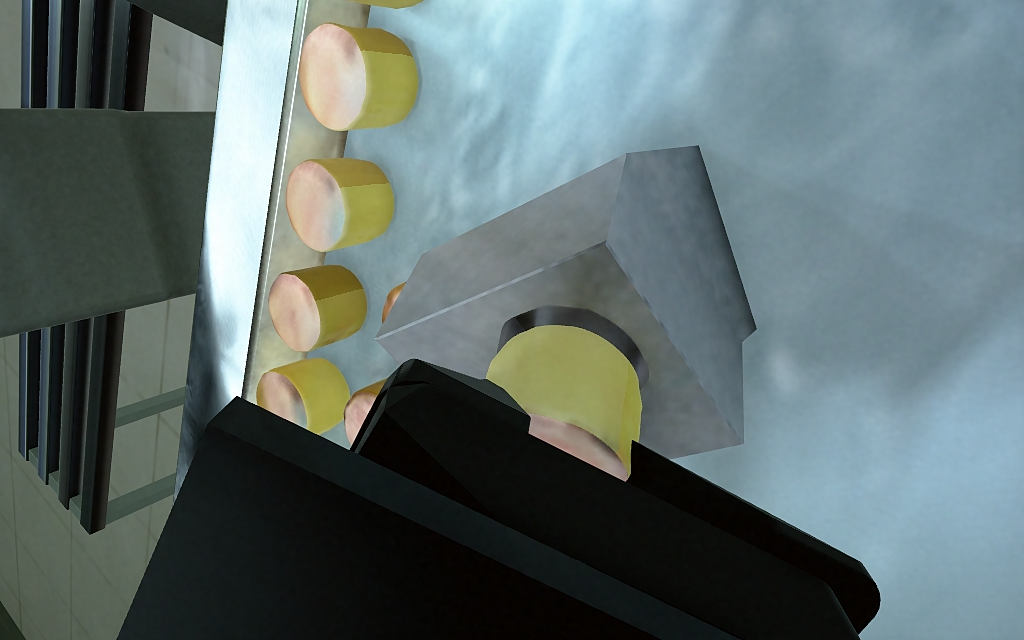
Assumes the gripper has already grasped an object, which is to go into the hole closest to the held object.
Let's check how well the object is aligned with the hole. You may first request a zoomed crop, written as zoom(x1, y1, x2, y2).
zoom(440, 200, 740, 500)
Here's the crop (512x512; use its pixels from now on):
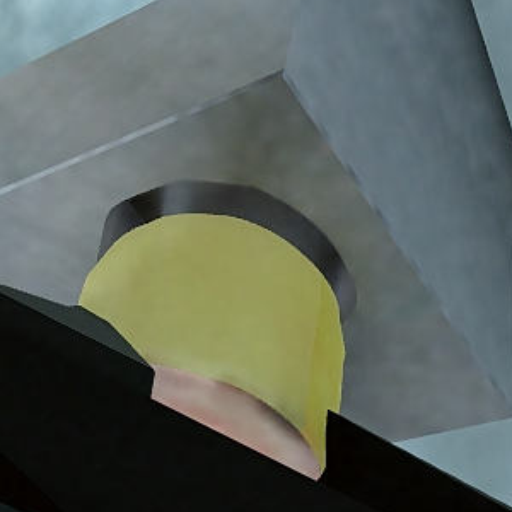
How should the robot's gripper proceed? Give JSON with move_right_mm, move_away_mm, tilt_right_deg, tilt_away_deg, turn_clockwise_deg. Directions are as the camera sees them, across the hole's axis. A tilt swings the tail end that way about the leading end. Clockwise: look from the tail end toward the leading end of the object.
{"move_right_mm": 0.1, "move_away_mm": -0.4, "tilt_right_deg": 0, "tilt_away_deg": 1, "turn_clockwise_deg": 0}
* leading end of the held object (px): (219, 289)
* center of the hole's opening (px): (223, 277)
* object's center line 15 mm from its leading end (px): (201, 363)
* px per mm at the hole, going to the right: 6.6
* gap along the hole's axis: 0.0023 m
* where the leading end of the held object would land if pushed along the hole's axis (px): (222, 279)
